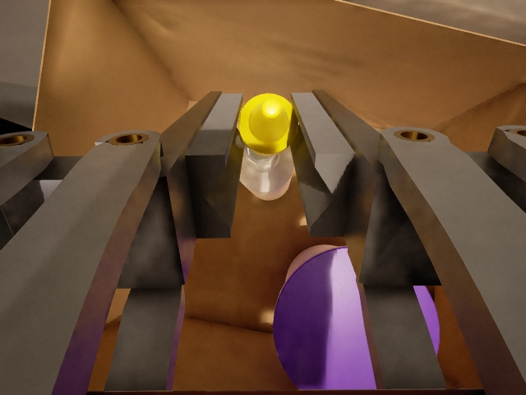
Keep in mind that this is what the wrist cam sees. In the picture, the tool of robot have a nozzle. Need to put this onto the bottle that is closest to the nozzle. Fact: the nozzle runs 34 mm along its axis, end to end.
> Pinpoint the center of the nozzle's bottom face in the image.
(267, 129)

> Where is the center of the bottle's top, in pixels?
(259, 147)

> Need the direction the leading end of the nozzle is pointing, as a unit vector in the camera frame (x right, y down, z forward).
[-0.02, -0.05, 1.00]

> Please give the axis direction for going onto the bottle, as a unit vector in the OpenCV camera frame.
[0.06, 0.06, 1.00]

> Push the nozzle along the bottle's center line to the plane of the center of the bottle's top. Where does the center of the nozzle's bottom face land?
(270, 147)

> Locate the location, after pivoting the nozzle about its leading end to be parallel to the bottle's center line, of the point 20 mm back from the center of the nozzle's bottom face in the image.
(264, 110)

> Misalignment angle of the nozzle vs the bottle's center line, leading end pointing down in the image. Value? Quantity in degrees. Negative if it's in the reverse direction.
-6.5

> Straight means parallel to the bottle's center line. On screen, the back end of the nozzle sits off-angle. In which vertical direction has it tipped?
Down

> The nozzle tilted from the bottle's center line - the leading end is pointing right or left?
left

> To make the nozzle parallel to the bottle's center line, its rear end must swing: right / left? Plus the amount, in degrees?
4.1 degrees left
